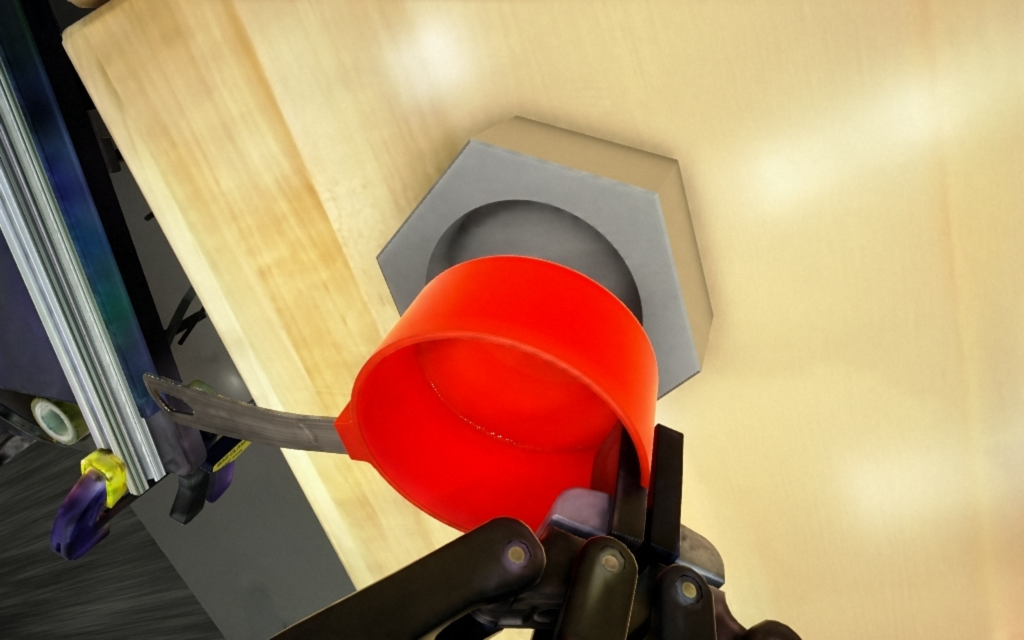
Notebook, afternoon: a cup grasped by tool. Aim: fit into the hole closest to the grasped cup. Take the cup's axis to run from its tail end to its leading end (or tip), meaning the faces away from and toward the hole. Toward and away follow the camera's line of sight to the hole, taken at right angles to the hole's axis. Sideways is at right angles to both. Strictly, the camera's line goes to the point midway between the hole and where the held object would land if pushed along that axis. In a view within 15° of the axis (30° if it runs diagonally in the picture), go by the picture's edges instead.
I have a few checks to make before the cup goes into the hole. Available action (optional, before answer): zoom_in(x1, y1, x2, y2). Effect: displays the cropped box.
zoom_in(360, 30, 870, 540)
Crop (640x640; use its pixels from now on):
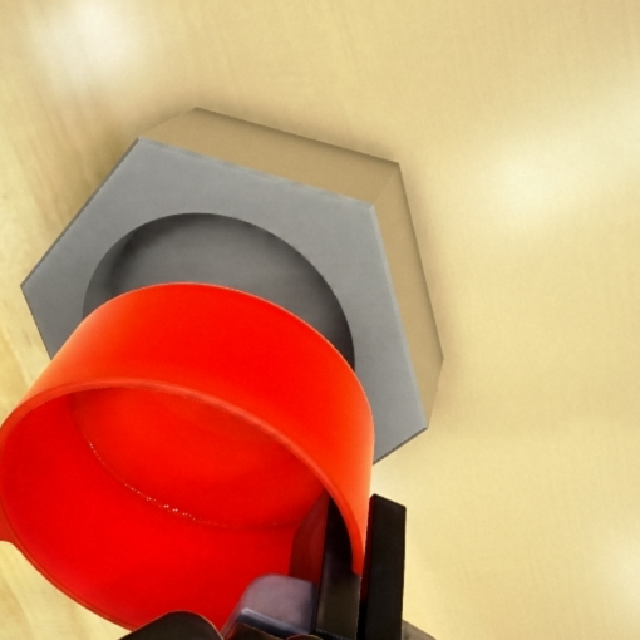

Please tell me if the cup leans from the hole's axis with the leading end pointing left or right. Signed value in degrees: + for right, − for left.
-8.8

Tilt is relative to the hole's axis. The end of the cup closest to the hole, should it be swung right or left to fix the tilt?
It should be swung right.

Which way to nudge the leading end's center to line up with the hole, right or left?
Left

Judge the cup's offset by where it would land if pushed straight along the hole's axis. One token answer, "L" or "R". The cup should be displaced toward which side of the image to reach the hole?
L

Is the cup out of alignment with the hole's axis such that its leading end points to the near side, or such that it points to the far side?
Near side

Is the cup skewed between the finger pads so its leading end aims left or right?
Right
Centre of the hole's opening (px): (210, 353)
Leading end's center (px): (212, 414)
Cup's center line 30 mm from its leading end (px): (172, 514)
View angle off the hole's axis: 32.9°
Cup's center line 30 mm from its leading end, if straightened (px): (160, 491)
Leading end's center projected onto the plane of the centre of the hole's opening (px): (248, 362)
